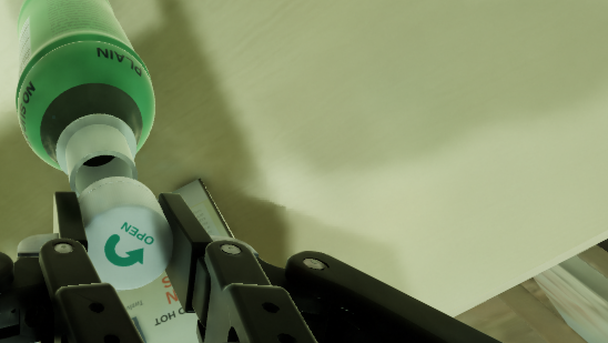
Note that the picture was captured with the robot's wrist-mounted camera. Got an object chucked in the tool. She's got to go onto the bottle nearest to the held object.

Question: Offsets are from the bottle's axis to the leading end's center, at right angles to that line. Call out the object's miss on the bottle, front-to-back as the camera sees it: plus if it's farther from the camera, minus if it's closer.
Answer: +6.3 mm
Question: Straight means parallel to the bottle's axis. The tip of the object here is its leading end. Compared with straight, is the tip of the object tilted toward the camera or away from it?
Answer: The tip is tilted 12° away from the camera.
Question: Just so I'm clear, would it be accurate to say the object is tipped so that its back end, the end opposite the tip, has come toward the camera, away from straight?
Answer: Yes
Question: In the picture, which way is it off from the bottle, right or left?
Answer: right
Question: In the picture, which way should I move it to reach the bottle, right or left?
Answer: left
